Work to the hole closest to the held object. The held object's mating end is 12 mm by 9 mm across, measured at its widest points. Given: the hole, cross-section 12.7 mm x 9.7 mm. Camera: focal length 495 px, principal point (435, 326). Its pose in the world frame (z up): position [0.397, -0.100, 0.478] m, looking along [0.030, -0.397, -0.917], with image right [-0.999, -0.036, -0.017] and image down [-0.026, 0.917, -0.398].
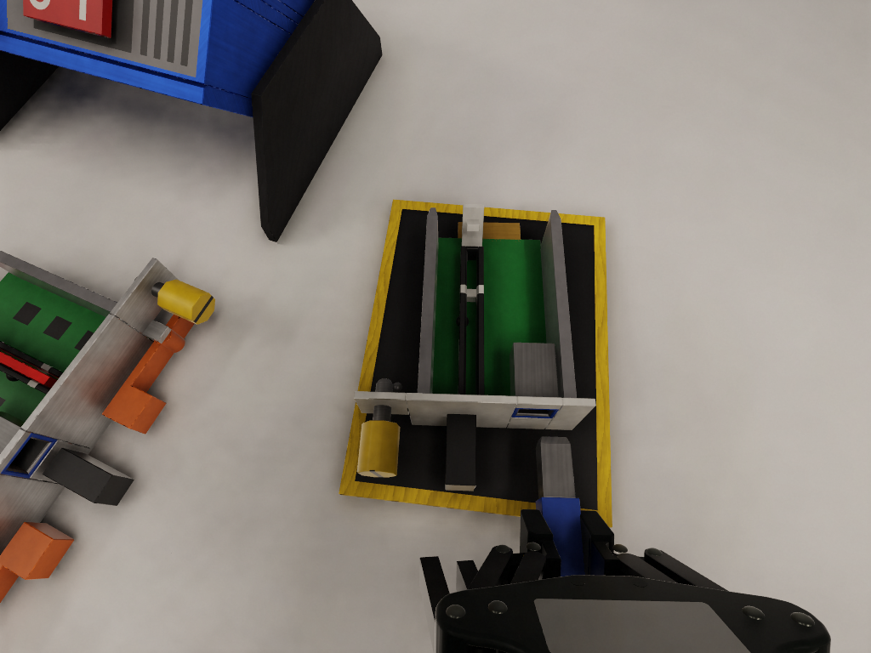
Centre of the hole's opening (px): (534, 413)
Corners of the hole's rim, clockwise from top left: (519, 409), (554, 410), (549, 417), (515, 416)
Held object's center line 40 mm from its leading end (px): (560, 548)
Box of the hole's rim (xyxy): [515, 409, 554, 417]
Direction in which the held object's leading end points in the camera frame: [0.03, -0.90, 0.44]
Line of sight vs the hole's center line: 74°
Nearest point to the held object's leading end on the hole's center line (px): (535, 435)
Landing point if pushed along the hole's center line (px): (550, 416)
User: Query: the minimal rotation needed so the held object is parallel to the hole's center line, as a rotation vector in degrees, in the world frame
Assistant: [-1, 0, -1]
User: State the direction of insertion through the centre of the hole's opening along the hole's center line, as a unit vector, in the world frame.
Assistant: [0.00, -1.00, -0.04]
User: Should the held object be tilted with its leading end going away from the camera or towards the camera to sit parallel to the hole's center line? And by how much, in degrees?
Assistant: 0°
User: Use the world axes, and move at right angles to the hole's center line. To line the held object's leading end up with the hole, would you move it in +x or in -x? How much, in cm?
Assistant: +x, 0.72 cm
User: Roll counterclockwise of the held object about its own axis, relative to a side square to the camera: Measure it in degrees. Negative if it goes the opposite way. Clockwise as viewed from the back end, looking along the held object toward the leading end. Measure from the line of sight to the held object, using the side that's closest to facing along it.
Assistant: -13
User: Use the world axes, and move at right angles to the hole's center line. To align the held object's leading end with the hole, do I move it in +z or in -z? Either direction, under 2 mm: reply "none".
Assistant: +z
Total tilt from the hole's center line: 1°
